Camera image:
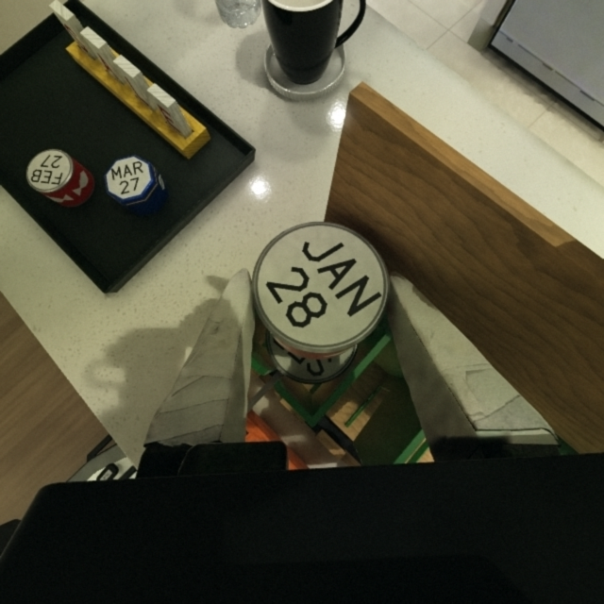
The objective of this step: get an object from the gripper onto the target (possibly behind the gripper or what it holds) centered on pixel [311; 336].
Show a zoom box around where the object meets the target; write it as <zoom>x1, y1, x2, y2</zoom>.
<zoom>220, 200, 460, 440</zoom>
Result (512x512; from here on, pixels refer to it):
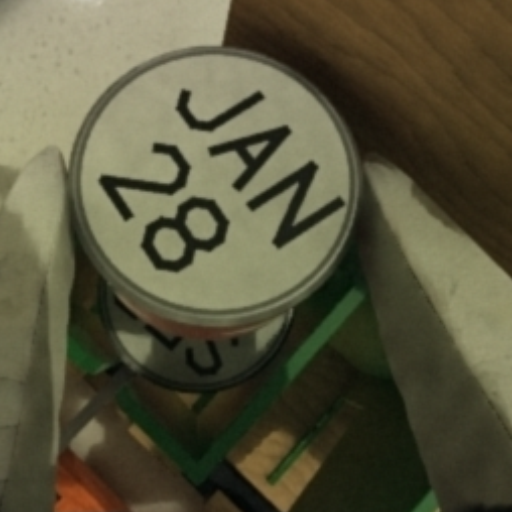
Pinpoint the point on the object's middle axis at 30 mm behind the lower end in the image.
(213,185)
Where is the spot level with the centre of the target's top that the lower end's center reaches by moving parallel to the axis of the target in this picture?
(206,237)
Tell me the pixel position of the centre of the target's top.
(195,290)
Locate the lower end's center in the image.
(207,224)
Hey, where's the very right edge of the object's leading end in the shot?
(321,224)
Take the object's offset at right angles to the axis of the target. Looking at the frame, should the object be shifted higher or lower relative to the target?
Lower
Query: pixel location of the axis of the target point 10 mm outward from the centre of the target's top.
(195,288)
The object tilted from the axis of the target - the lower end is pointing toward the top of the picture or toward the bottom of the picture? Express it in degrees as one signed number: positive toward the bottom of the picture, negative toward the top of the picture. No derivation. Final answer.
5
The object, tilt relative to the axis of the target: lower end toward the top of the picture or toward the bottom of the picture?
down
